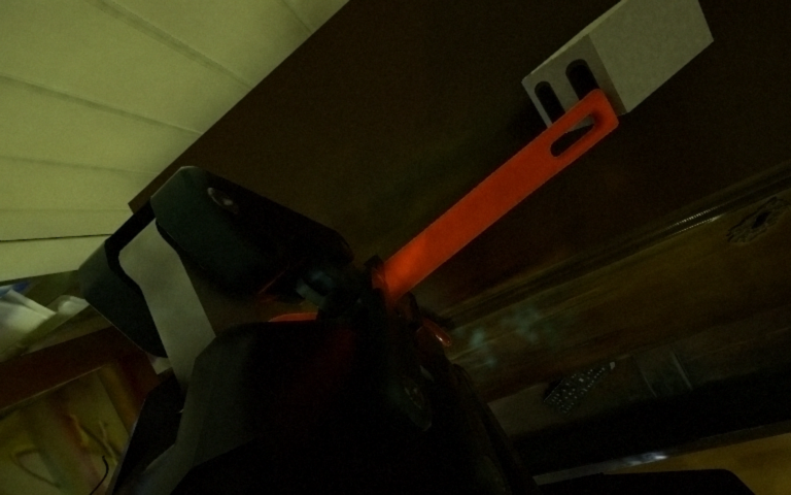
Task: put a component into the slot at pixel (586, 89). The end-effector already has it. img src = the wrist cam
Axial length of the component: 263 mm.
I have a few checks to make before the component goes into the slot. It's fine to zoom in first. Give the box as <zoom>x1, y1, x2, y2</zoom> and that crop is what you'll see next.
<zoom>450, 0, 700, 250</zoom>
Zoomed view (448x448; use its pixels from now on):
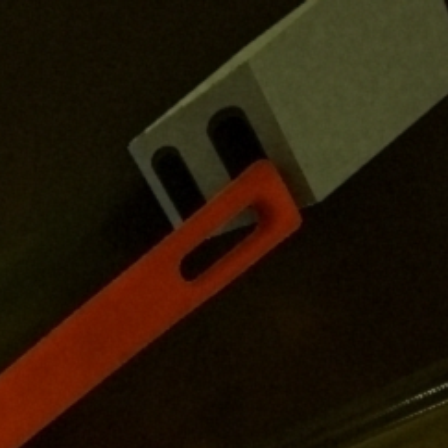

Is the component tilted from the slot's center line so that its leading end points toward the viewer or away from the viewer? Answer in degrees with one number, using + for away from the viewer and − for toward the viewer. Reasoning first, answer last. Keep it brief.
Leading end at (283, 190)
50 mm back along its center line: (129, 316)
If it were straight, that would be at (140, 310)
The difference has a component of 13.1 px away from the viewer
At about 2.06 px/mm, that's 13.1 / 2.06 = 6.4 mm
Its back end leans asin(6.4 / 50) = 7° that way, so its leading end points toward the viewer
=> -7

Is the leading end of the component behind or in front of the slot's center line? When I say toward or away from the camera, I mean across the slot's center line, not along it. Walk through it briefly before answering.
Leading end at (283, 190), slot at (244, 160)
Gap along the axis ≈ 3.6 mm
Pushed straight in, it lands at (293, 181)
Its miss has a component of 21.7 px toward the viewer
Scale that way ≈ 3.48 px/mm
Offset = 21.7 / 3.48 = 6.2 mm
=> In front
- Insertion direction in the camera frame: [0.77, -0.64, 0.02]
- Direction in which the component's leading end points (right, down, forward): [0.76, -0.64, -0.11]
